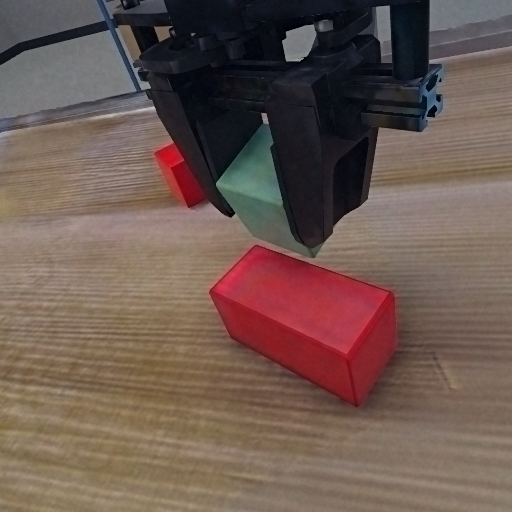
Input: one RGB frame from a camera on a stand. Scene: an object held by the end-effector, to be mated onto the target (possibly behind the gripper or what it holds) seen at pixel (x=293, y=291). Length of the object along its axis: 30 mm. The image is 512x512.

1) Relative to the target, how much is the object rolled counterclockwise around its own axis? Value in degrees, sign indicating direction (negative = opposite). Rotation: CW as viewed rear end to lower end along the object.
-2

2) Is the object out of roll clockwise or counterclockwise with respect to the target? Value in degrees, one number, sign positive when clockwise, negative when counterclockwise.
2

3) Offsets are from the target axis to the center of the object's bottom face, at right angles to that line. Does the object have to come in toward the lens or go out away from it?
in

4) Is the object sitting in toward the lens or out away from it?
out

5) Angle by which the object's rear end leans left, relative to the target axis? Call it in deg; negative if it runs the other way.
11

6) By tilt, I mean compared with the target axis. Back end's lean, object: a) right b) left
b

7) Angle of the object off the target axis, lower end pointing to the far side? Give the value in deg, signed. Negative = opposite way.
11

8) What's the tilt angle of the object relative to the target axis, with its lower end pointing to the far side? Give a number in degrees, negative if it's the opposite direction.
11

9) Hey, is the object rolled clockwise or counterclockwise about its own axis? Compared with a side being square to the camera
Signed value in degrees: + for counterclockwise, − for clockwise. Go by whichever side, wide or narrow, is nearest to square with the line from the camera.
35
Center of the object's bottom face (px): [302, 217]
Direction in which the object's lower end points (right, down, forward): [0.41, 0.54, 0.74]
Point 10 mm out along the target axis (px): [288, 271]
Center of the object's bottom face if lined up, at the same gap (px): [286, 264]
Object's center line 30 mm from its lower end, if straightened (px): [286, 144]
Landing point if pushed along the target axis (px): [308, 243]
